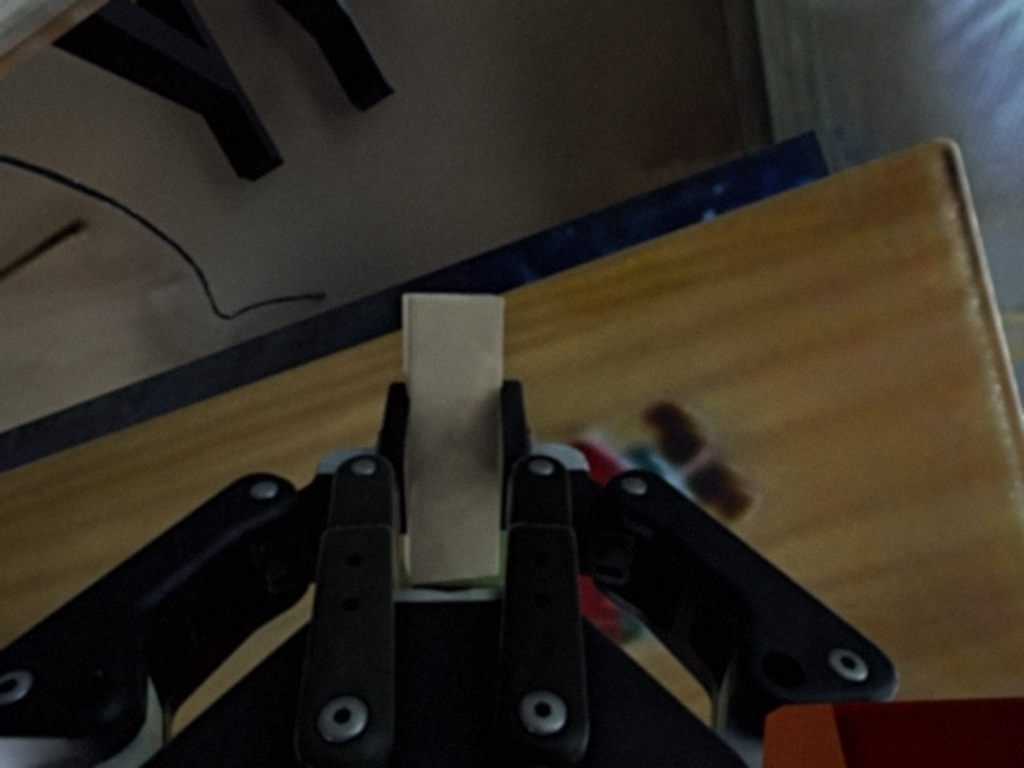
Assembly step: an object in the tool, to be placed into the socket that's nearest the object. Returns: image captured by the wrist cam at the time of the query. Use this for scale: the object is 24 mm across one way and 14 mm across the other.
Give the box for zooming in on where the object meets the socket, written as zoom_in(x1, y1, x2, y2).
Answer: zoom_in(120, 200, 650, 730)
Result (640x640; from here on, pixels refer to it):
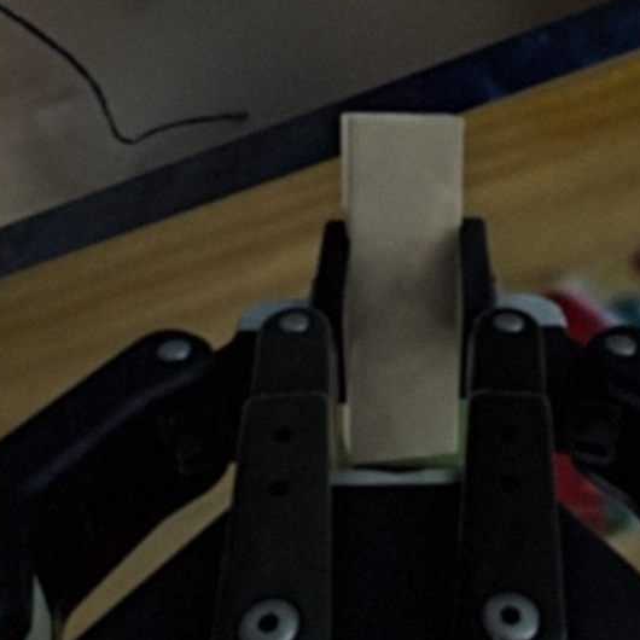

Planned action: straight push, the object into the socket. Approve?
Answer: No. Turn the object 18 degrees clockwise, as seen from its rear end. Then slide it straight in.

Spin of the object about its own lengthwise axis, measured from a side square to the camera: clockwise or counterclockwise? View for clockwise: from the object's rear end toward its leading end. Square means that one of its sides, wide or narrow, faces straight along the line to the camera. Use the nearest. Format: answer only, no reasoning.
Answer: Counterclockwise

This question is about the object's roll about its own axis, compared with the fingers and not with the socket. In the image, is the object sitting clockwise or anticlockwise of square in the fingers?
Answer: anticlockwise

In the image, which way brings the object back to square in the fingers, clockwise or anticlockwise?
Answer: clockwise

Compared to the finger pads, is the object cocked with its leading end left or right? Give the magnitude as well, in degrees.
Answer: 0 degrees
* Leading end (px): [399, 445]
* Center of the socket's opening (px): [400, 481]
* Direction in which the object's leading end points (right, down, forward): [-0.02, 0.99, 0.17]
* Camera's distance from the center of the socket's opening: 19.3 cm
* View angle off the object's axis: 64 degrees
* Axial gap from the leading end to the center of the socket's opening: 9.0 mm
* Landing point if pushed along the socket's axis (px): [399, 482]
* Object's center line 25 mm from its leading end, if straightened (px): [399, 339]
